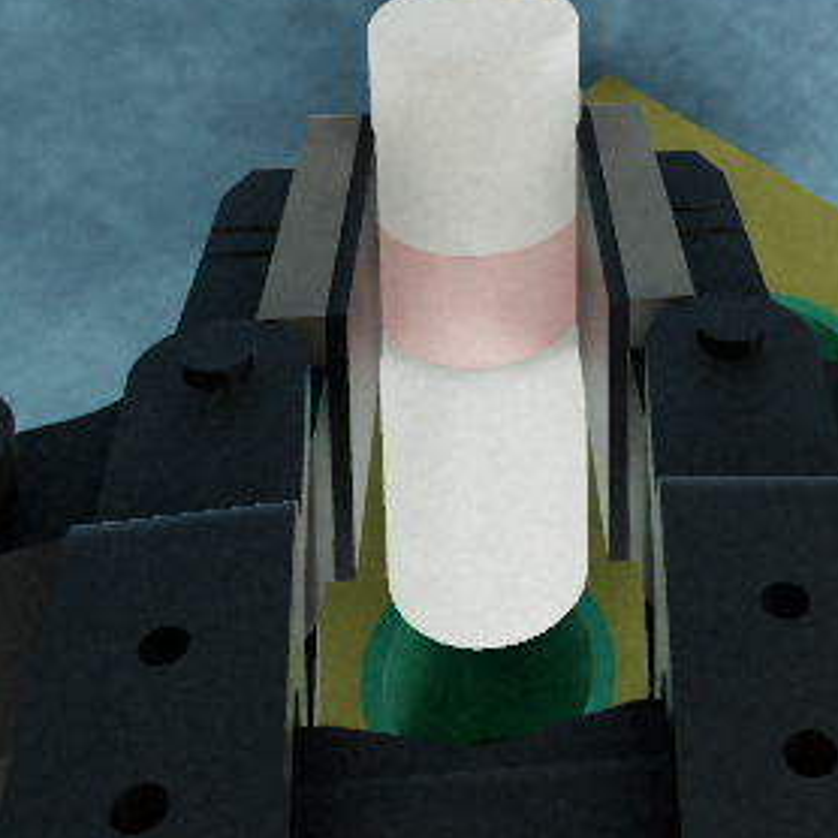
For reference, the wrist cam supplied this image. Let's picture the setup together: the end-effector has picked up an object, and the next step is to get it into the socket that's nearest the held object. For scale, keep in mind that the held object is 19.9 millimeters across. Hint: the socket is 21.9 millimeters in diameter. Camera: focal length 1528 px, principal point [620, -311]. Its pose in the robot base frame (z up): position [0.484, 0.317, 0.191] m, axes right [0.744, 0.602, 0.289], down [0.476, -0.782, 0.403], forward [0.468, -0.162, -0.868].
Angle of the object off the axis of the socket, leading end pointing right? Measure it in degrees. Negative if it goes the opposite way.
-1
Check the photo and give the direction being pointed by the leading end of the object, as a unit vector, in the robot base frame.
[0.56, -0.79, 0.23]
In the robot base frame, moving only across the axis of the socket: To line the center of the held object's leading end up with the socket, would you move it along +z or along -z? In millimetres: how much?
0.1 mm +z
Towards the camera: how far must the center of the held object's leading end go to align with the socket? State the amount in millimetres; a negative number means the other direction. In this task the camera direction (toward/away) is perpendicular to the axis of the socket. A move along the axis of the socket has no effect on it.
0.2
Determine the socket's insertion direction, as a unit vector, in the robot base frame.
[0.62, -0.78, 0.00]
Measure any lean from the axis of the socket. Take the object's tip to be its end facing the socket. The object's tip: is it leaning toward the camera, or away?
toward
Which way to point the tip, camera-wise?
Away from the camera.
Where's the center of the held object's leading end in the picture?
[489, 575]
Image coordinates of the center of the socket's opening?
[488, 667]
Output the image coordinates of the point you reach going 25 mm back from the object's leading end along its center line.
[482, 352]
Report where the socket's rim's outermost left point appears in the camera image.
[382, 679]
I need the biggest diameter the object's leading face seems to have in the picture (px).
200
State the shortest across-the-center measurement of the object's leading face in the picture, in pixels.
148
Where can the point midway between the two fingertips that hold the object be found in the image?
[477, 235]
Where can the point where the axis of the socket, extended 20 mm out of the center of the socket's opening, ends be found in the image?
[483, 538]
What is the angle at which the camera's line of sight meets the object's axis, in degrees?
49
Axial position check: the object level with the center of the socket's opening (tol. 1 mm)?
No
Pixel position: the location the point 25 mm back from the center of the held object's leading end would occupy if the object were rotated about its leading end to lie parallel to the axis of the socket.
[481, 398]
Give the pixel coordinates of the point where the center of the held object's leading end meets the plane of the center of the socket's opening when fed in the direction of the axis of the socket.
[492, 665]
